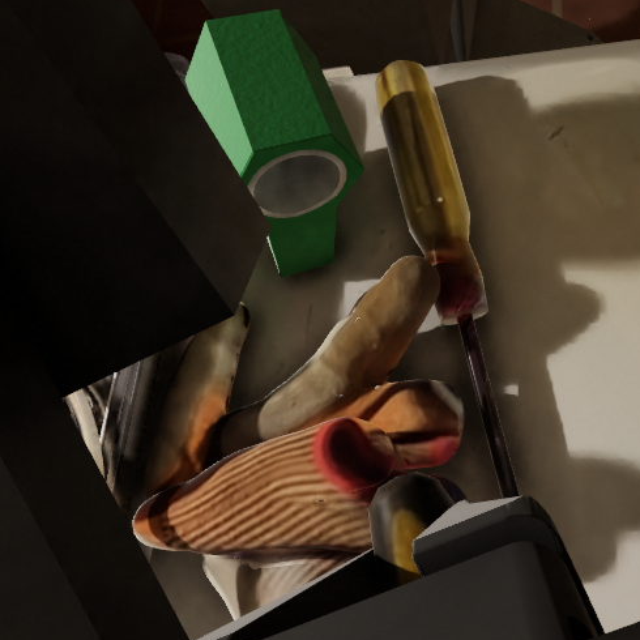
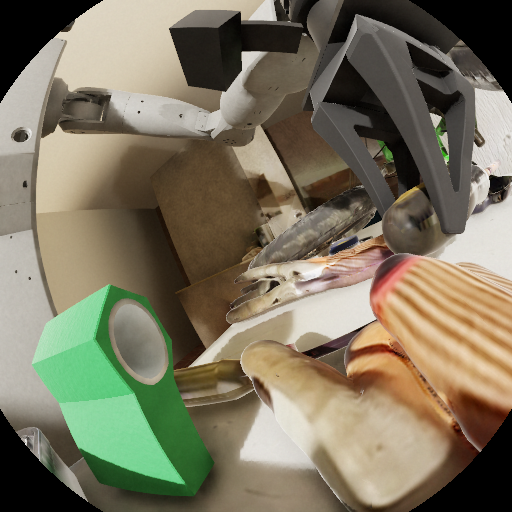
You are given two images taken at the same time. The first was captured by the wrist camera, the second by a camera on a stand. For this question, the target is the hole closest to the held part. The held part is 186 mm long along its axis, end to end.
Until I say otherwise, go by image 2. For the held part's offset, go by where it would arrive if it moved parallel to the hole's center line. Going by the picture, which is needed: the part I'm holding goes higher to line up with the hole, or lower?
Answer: higher
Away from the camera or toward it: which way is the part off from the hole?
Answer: toward
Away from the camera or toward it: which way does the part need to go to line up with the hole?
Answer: away
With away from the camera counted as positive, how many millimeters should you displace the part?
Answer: 3.7 mm
